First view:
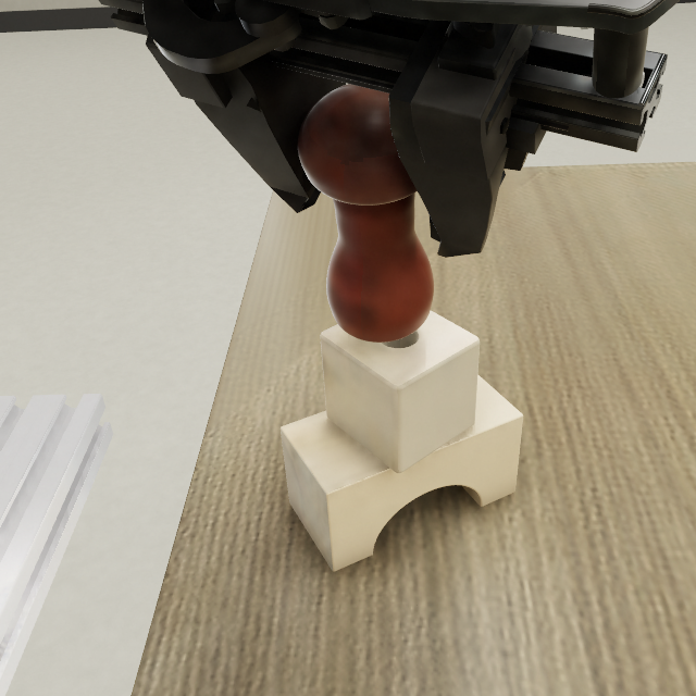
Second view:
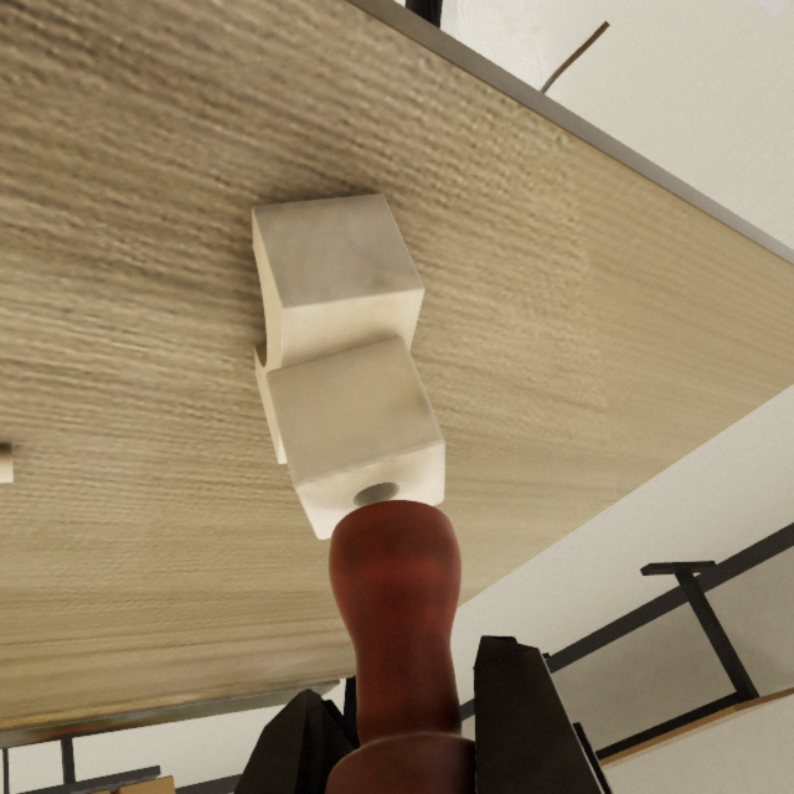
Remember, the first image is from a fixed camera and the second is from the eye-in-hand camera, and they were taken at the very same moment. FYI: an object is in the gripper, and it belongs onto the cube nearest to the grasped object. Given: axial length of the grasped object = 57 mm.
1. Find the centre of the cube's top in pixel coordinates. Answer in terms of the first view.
[399, 334]

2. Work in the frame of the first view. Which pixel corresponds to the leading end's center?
[381, 305]

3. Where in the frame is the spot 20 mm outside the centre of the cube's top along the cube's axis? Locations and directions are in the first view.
[398, 264]

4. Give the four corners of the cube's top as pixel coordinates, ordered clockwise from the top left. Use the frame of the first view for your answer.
[316, 331], [401, 291], [484, 338], [396, 386]

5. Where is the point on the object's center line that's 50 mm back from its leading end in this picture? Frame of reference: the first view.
[369, 130]

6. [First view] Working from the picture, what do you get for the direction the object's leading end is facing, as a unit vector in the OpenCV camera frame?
[0.08, 0.62, 0.78]

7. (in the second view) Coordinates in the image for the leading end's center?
[392, 534]

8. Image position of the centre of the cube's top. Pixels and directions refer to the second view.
[377, 497]

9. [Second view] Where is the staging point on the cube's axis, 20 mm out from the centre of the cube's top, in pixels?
[407, 587]

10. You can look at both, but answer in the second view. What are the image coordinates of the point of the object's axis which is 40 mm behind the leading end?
[412, 750]

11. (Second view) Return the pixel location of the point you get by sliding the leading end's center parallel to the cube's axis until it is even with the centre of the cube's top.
[376, 485]

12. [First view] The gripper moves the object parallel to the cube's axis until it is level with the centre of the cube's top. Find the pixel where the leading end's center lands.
[382, 342]

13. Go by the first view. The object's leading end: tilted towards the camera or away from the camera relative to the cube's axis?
away

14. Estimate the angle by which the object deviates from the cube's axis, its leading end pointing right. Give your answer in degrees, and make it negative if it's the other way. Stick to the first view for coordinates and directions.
1

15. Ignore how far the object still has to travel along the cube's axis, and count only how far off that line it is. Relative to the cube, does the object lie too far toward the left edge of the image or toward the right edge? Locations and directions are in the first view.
It lies too far toward the left edge.

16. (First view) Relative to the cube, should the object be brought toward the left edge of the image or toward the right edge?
It should be brought toward the right edge.

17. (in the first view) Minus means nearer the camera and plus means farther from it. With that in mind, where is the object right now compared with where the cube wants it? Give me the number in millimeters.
-3.5 mm

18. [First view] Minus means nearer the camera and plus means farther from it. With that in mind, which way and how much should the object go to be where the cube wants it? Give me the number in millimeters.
+3.5 mm

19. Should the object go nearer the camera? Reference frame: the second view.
No
